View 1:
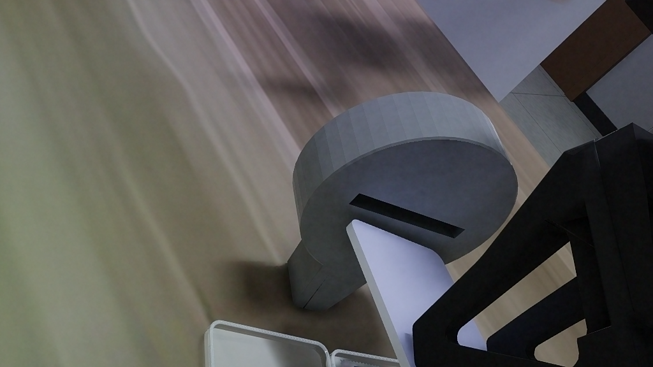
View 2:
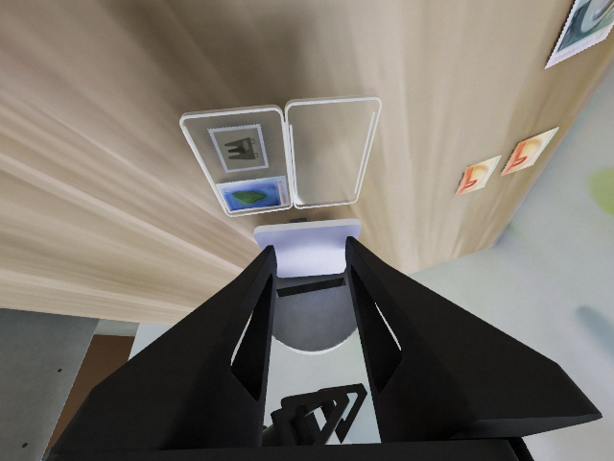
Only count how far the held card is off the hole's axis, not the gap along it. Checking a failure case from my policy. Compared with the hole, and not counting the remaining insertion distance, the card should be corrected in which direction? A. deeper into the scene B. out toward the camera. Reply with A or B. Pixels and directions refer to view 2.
B

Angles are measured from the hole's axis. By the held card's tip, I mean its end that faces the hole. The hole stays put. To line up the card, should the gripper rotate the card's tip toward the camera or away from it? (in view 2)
Rotate the tip 7.9° toward the camera.

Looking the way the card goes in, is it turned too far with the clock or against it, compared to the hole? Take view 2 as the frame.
With it
